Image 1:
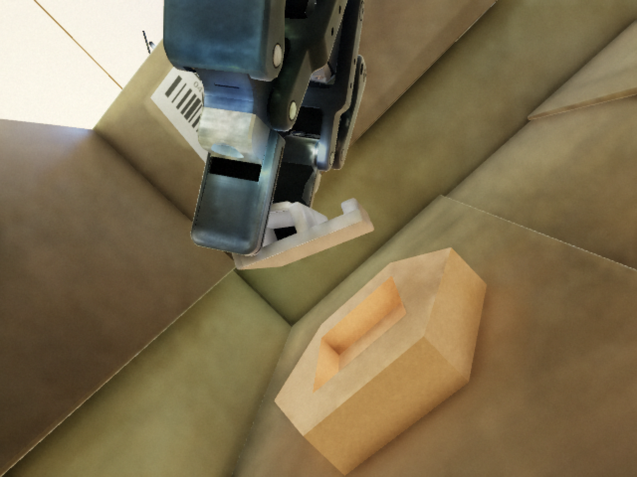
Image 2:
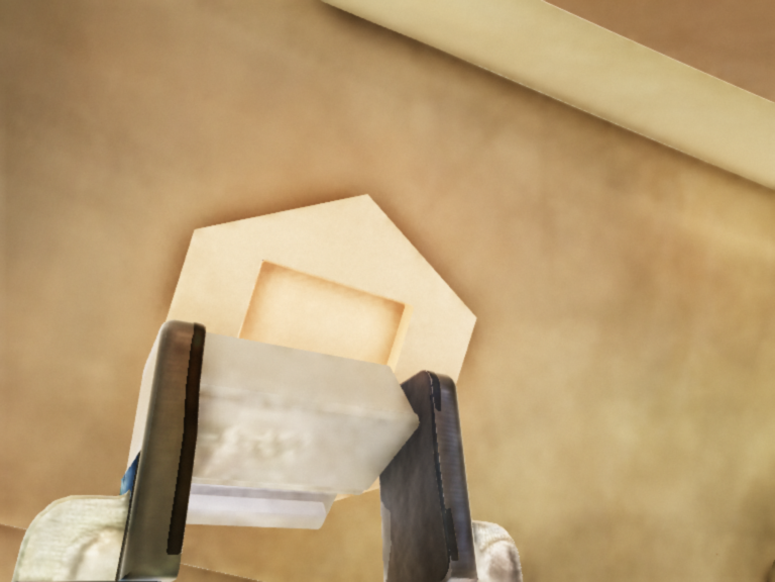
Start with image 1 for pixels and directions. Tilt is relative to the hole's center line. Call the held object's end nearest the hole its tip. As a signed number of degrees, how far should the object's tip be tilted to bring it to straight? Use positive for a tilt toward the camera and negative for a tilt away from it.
-10.7°
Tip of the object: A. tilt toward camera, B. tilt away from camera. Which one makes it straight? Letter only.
B
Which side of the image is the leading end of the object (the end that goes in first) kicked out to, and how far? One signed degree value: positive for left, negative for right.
24.8°
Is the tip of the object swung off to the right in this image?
No.
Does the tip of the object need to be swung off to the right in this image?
Yes.
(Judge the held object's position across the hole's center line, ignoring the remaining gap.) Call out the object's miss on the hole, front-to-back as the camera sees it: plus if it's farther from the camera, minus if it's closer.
-13 mm
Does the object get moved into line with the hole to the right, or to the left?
left
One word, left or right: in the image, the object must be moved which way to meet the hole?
left
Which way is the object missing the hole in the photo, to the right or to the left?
It's missing it to the right.
